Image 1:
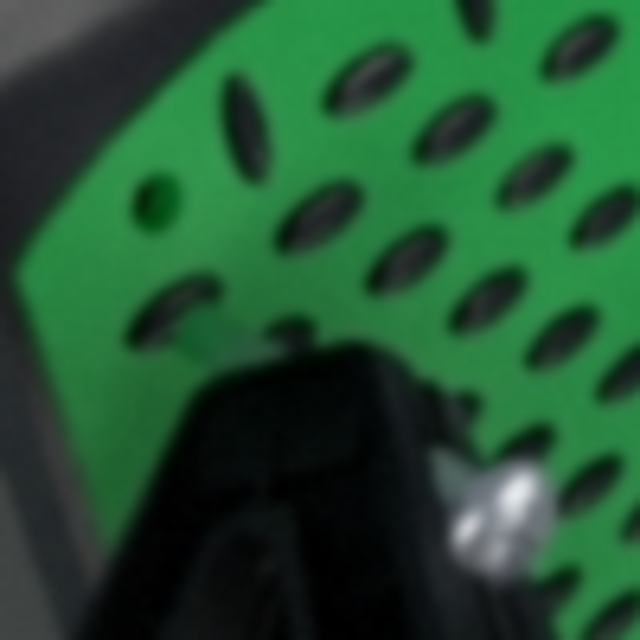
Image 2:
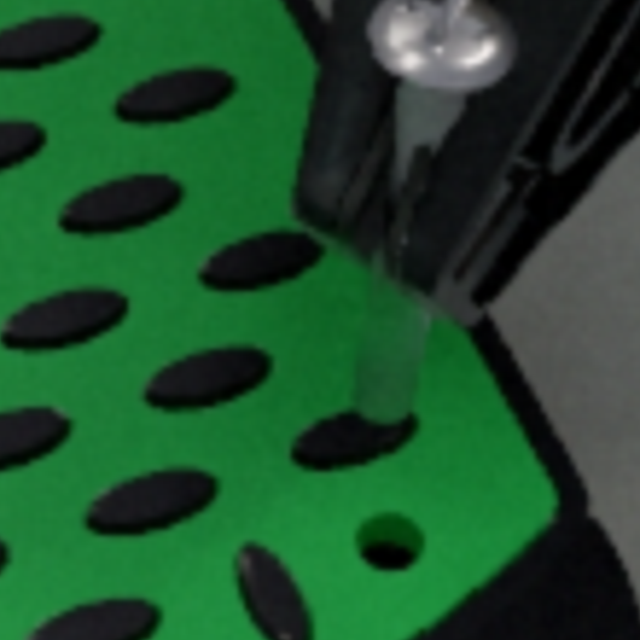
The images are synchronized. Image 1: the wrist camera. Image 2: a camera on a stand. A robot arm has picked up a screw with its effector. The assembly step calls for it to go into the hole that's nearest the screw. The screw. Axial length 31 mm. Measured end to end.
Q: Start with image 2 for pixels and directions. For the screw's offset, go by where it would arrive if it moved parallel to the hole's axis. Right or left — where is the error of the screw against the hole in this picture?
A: Left
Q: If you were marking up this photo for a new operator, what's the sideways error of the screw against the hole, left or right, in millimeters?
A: Left, 1 mm
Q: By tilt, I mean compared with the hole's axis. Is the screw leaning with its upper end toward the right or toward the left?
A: Its upper end is leaning toward the right.
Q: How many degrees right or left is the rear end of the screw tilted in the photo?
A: 2.6° right.
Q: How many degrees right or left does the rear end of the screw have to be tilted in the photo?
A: 2.6° left.
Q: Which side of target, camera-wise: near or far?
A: Far.
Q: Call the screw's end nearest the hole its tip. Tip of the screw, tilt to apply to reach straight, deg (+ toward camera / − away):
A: -4.8°
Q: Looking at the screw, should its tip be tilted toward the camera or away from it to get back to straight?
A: away
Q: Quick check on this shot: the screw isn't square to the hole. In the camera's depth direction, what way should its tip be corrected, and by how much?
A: Away from the camera, 4.8°
